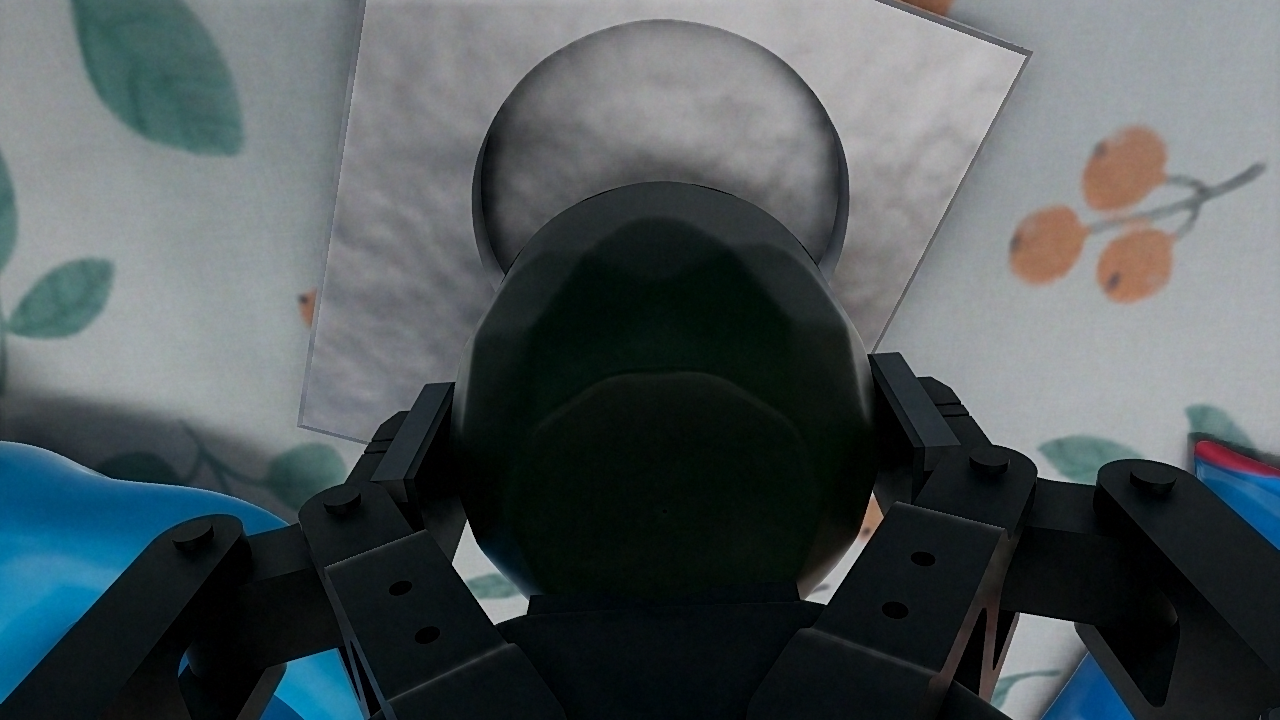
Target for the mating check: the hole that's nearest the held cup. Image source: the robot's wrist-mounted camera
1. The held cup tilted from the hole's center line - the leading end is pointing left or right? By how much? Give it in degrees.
1 deg right
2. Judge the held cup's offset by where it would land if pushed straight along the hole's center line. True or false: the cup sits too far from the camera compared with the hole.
True
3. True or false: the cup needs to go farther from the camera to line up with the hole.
False
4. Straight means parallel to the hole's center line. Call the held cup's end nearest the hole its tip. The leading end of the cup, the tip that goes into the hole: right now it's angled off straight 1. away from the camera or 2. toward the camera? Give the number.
1
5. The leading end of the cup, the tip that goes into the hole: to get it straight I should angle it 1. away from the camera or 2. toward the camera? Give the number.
2
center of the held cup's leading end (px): (662, 361)
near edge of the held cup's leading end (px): (656, 181)
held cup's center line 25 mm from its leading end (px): (663, 403)
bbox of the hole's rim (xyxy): [471, 20, 849, 382]
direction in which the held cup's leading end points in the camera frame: [0.03, -0.32, 0.95]
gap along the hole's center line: 10 mm
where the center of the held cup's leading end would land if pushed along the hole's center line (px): (662, 341)
